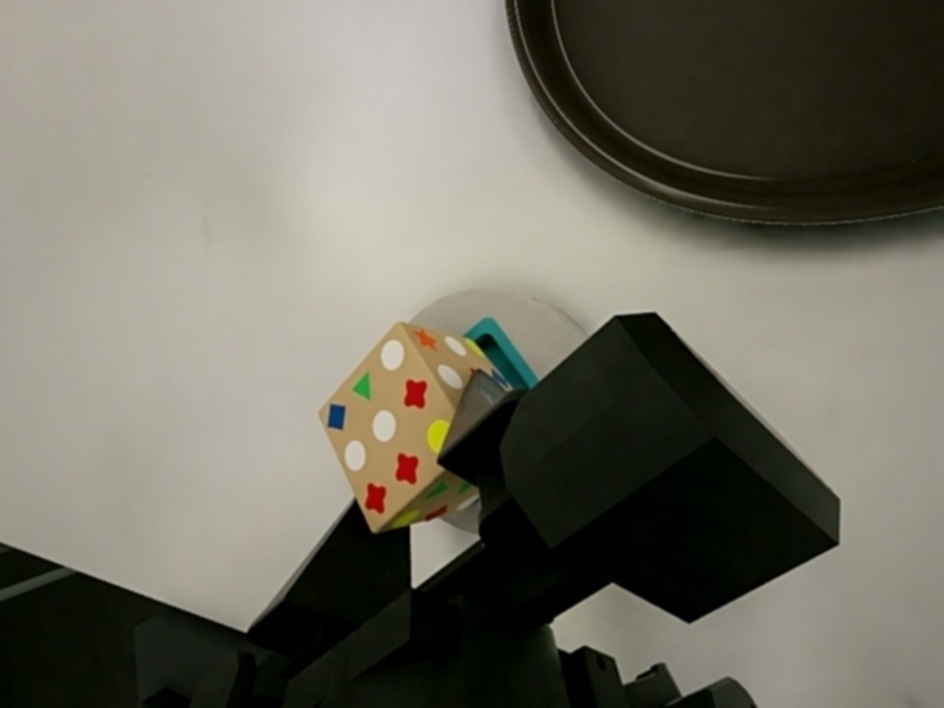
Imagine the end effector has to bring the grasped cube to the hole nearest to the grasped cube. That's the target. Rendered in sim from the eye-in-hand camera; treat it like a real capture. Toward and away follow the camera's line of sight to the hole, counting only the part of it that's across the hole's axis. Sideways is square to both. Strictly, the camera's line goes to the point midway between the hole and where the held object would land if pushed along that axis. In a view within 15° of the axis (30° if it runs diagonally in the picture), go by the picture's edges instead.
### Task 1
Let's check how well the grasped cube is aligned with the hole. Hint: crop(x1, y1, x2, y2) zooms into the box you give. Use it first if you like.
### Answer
crop(340, 220, 670, 550)
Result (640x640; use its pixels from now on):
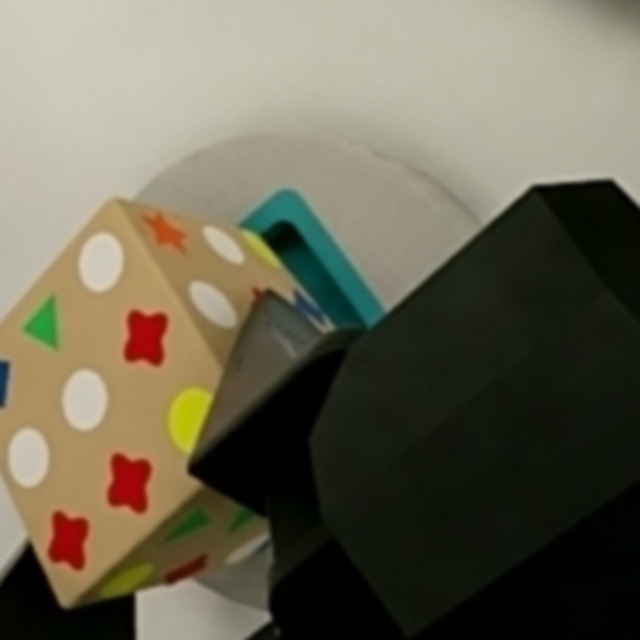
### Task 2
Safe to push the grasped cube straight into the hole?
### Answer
Not yet. Swing the grasped cube's rear end 10° toward the bottom of the picture and 3° nearer to the camera, pivoting on its leading end. Twist it 8° clockwise, as seen from its rear end. Move the grasped cube 3.5 mm toward the top of the picture. Then push it straight in.
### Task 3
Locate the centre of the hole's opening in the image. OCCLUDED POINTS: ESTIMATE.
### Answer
(267, 374)
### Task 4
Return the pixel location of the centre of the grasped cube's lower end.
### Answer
(251, 395)
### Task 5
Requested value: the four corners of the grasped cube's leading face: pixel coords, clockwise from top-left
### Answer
(259, 232), (404, 408), (243, 564), (127, 385)
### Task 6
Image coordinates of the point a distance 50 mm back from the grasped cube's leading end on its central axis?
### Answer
(108, 400)
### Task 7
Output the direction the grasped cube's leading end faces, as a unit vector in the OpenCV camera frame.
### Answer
[0.55, 0.11, 0.83]
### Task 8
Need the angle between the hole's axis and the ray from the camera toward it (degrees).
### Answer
28°
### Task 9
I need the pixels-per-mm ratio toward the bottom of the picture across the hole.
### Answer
4.0
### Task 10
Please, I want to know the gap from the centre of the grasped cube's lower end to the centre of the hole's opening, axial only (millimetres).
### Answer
11.2 mm
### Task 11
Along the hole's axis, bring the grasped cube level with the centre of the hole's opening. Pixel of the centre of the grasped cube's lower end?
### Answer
(271, 388)
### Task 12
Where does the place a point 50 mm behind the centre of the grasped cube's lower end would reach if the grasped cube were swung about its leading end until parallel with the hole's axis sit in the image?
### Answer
(131, 440)
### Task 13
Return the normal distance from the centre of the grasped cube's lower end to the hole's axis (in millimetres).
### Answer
3.5 mm
